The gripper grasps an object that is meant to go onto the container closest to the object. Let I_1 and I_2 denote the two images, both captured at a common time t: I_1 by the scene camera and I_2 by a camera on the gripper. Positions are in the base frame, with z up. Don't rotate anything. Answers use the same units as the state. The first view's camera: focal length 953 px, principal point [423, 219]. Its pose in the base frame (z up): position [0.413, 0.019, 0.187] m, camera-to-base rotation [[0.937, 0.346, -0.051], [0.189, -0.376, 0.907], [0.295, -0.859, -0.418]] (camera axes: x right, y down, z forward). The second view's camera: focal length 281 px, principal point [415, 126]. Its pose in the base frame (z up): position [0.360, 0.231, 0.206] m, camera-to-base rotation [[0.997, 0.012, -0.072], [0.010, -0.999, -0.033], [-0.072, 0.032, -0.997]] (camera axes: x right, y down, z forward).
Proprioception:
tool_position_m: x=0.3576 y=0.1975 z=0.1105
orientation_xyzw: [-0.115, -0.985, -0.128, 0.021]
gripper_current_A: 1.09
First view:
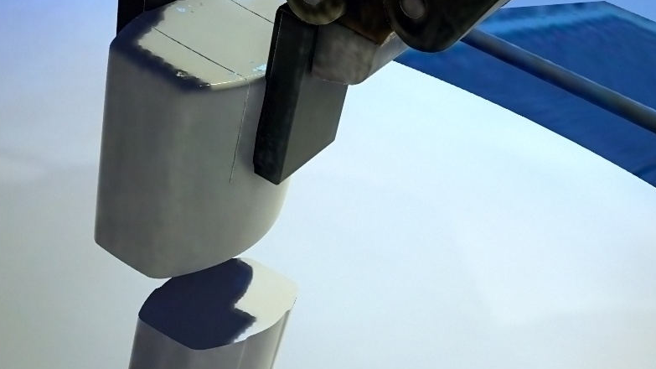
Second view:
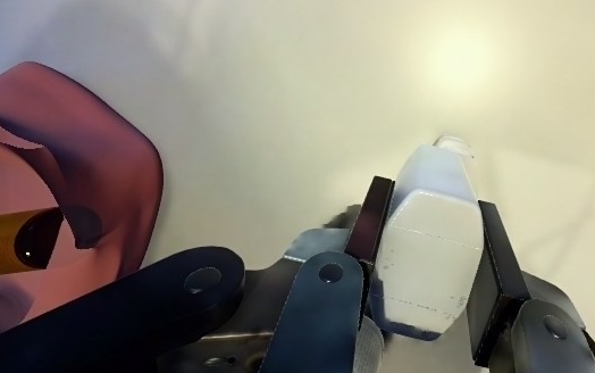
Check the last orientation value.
[-0.115, -0.985, -0.128, 0.021]
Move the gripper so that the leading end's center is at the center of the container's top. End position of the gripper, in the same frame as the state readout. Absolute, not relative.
x=0.3689 y=0.1945 z=0.0946
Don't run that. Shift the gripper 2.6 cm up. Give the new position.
x=0.3576 y=0.1975 z=0.1365
